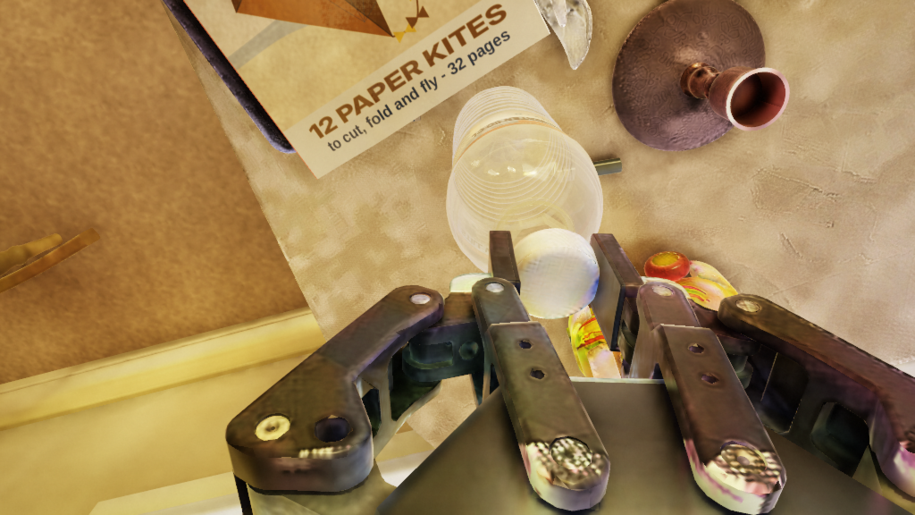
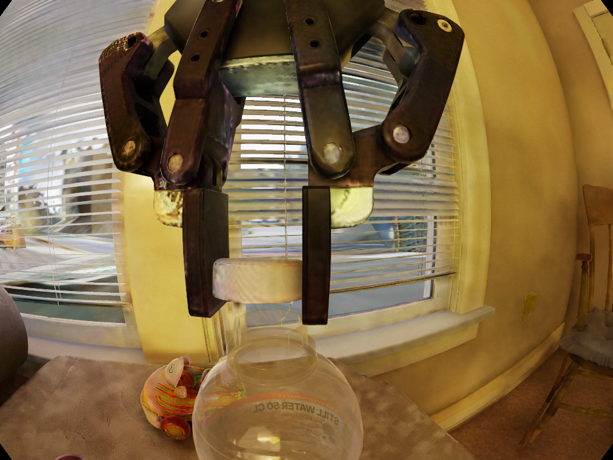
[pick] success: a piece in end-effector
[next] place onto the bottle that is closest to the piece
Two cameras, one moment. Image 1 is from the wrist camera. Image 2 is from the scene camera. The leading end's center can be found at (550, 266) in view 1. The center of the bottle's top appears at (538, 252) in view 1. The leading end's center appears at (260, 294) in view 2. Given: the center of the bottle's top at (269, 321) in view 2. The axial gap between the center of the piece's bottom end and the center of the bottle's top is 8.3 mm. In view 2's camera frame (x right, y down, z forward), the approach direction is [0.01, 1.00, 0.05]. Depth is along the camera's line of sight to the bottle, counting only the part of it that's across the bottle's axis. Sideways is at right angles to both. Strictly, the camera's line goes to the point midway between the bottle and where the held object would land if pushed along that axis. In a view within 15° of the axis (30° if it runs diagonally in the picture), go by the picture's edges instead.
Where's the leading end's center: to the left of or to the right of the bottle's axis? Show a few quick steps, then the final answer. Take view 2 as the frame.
Leading end at (260, 294), bottle at (269, 321)
Gap along the axis ≈ 8.3 mm
Pushed straight on, it lands at (261, 319)
Its miss has a component of 8.4 px to the left
Scale that way ≈ 3.18 px/mm
Offset = 8.4 / 3.18 = 2.6 mm
=> left
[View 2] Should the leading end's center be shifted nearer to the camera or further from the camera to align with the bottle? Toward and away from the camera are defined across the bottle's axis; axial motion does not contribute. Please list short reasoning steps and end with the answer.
View 2: leading end at (260, 294), bottle at (269, 321)
View 1: leading end at (550, 266), bottle at (538, 252)
Let g be the gap along the axis, d the offset away from view 2's camera, and s the offset to the right in view 2
s ≈ -2.6 mm
In view 2 it looks 8.2 mm out along the axis: 0.92 g + 0.39 d + 0.01 s = 8.2
In view 1 it looks 5.4 mm out along the axis: 0.45 g + 0.88 d - 0.14 s = 5.4
Solving: g = 8.3 mm, d = 1.5 mm
=> nearer
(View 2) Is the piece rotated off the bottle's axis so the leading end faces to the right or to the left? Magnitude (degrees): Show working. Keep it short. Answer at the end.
Leading end at (260, 294)
10 mm back along its center line: (260, 262)
If it were straight, that would be at (258, 263)
The difference has a component of 1.1 px to the right
At about 3.28 px/mm, that's 1.1 / 3.28 = 0.3 mm
Its back end leans asin(0.3 / 10) = 2° that way, so its leading end points to the left
=> left, 2°
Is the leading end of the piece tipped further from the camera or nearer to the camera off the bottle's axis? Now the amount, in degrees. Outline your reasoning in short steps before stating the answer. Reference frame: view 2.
Leading end at (260, 294)
10 mm back along its center line: (260, 262)
If it were straight, that would be at (258, 263)
The difference has a component of 0.8 px further from the camera
At about 0.59 px/mm, that's 0.8 / 0.59 = 1.4 mm
Its back end leans asin(1.4 / 10) = 8° that way, so its leading end points nearer to the camera
=> nearer, 8°
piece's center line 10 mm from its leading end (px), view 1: (554, 284)
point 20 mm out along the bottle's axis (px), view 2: (267, 258)
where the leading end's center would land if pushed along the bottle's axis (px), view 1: (546, 255)
